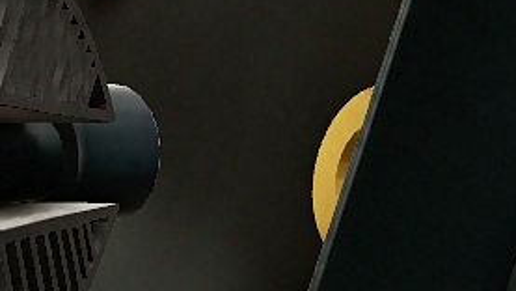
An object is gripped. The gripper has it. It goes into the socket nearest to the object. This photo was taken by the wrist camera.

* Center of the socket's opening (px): [371, 176]
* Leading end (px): [120, 151]
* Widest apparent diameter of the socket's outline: 112 px
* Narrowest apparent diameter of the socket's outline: 72 px
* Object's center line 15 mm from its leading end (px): [31, 158]
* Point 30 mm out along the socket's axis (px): [240, 157]
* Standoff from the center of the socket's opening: 58.8 mm
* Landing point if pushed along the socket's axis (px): [406, 191]

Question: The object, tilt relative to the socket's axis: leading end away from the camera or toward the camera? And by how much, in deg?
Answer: Away, 8°

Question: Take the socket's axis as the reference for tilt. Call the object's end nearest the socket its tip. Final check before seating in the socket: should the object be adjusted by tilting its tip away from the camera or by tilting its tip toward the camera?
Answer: It should be adjusted by tilting its tip 8° toward the camera.

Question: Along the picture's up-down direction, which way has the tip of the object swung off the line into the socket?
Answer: Upward

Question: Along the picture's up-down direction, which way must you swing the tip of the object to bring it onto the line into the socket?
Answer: Downward

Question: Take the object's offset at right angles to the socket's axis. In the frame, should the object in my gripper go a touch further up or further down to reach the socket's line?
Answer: up

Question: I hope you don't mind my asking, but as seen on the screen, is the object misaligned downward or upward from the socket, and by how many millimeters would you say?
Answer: Downward, 1.8 mm

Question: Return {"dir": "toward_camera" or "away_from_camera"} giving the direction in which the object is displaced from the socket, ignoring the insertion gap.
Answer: {"dir": "toward_camera"}

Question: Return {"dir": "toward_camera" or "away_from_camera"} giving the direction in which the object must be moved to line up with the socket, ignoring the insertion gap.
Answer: {"dir": "away_from_camera"}
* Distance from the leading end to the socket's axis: 10.7 mm
